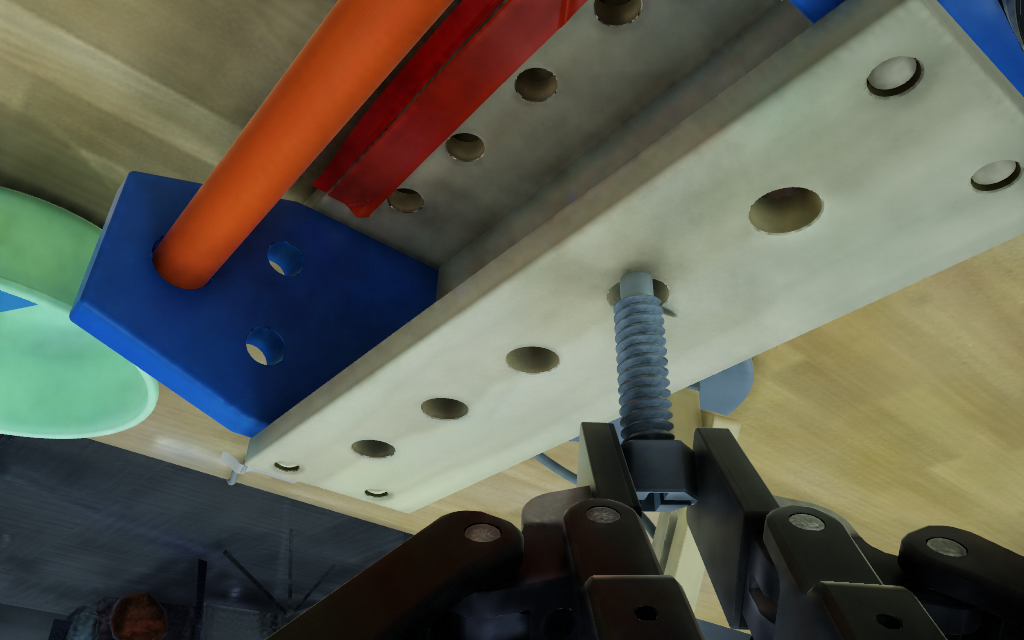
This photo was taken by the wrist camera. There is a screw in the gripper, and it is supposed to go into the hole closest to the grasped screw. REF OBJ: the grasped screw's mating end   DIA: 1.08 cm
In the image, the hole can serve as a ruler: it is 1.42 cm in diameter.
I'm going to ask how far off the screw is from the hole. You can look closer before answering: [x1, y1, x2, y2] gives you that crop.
[470, 150, 740, 420]
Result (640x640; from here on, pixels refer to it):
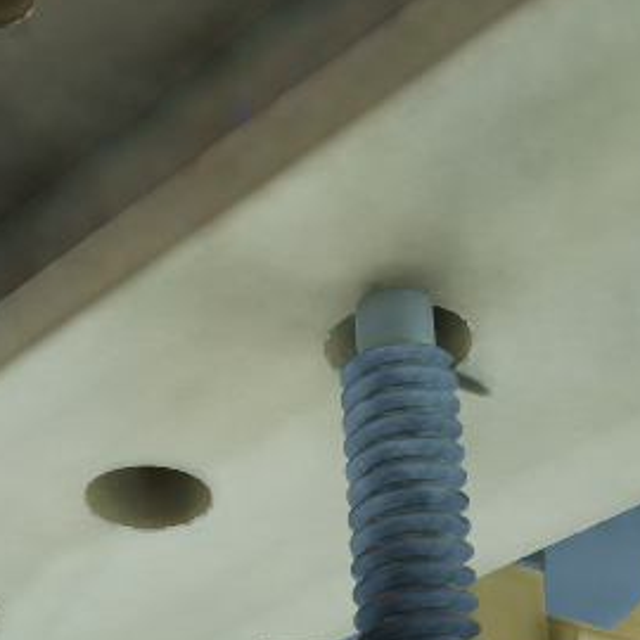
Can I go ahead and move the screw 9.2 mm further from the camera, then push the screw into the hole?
No. Swing the screw's tail end 7° nearer to the camera, pivoting on its leading end. Then make that move, and push it straight in.
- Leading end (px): x=392, y=302
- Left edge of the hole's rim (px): x=326, y=351
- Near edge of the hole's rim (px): x=397, y=303
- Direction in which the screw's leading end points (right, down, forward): [0.00, -0.90, 0.44]
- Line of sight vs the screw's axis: 61°
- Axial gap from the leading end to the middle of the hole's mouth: 1.2 mm
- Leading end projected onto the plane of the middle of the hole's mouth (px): x=392, y=292
